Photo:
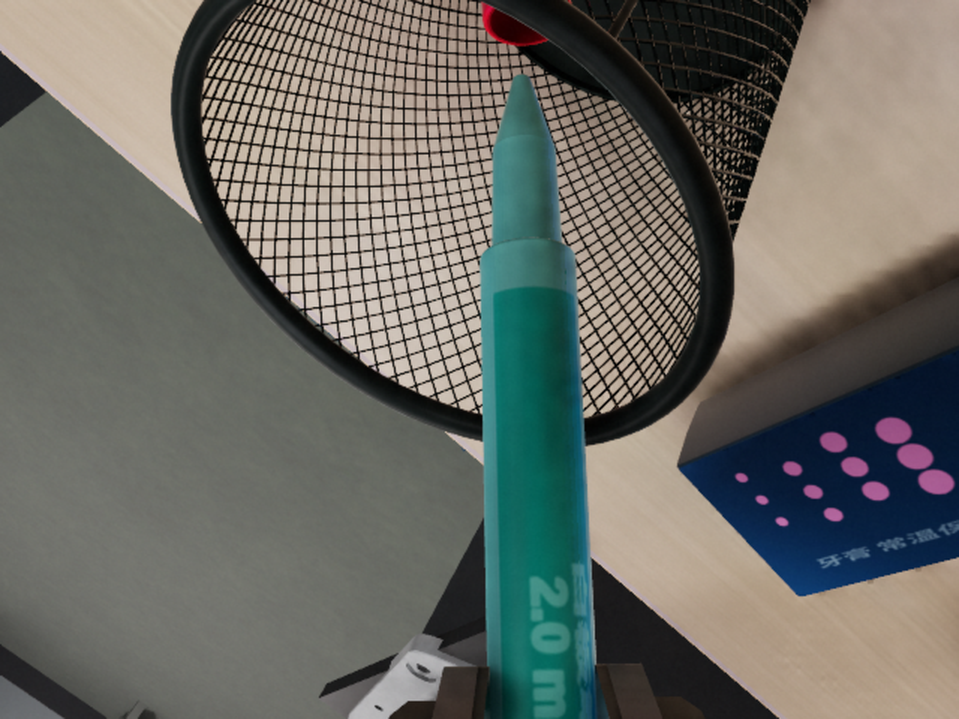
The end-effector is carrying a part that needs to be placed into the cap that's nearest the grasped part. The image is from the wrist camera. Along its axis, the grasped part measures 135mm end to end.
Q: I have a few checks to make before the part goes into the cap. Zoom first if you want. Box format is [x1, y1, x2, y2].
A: [390, 0, 690, 300]
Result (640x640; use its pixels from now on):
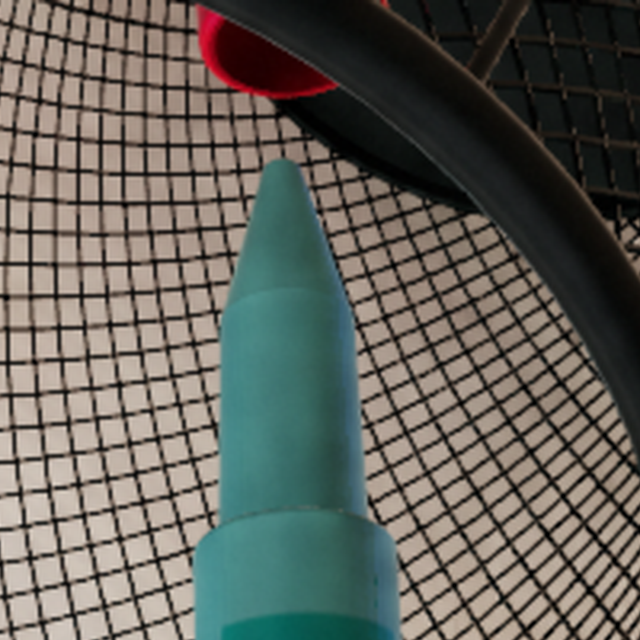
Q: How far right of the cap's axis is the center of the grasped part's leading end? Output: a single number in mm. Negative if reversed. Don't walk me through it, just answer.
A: -2.4
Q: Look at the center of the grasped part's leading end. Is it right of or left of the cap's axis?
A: Left
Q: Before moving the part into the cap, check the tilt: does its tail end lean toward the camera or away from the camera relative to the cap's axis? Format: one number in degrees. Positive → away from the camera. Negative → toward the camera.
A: 0
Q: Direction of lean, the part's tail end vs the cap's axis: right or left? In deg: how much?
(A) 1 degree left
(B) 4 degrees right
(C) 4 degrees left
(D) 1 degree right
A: C
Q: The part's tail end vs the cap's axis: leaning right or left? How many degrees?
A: Left, 4 degrees
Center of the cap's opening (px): [295, 41]
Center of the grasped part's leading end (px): [281, 165]
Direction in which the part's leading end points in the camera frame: [-0.02, -0.95, 0.32]
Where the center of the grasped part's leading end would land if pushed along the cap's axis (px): [267, 43]
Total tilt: 4 degrees
